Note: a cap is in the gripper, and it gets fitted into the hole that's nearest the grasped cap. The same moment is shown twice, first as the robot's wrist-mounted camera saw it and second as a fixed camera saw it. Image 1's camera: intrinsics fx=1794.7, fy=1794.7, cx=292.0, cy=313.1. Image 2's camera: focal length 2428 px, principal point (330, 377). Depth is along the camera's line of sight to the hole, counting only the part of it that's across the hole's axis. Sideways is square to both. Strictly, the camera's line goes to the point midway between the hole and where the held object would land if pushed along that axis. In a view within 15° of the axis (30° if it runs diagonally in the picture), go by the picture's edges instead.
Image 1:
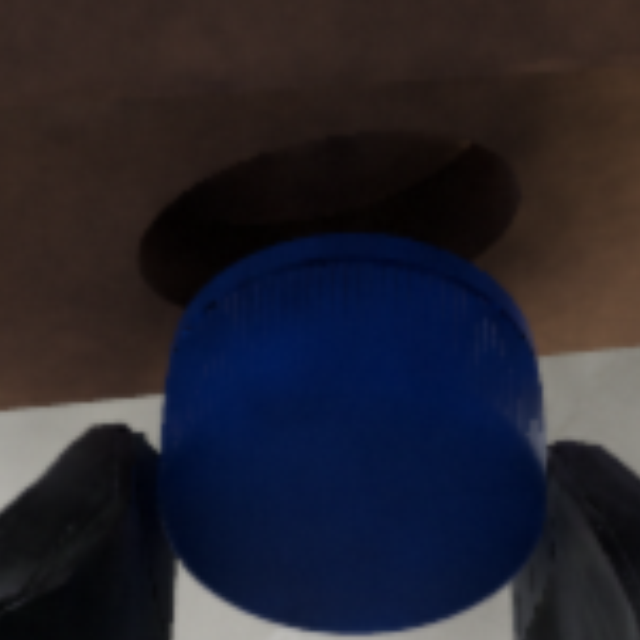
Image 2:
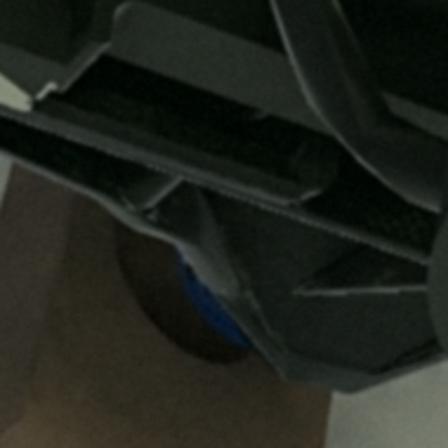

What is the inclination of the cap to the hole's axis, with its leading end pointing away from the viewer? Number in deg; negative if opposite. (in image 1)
23.9
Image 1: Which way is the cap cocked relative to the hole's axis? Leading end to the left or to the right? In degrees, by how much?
right, 8.1°
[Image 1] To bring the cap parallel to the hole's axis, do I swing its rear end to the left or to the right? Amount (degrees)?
right, 8.1°
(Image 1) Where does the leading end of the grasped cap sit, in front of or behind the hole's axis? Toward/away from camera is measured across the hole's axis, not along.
behind
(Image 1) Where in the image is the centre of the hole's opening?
(330, 234)
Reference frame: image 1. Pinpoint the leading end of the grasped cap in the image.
(352, 373)
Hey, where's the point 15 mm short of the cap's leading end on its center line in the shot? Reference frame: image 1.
(352, 517)
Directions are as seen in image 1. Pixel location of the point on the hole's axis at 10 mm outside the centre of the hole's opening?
(354, 350)
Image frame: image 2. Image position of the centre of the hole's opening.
(193, 269)
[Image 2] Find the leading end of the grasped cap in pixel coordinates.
(271, 261)
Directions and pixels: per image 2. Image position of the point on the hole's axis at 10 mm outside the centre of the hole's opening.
(240, 238)
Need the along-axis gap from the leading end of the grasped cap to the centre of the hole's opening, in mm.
8.9 mm
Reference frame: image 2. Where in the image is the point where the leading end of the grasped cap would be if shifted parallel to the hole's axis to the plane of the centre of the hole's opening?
(230, 287)
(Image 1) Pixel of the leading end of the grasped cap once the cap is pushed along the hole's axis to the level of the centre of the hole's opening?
(331, 273)
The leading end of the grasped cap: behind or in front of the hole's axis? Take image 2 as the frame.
behind
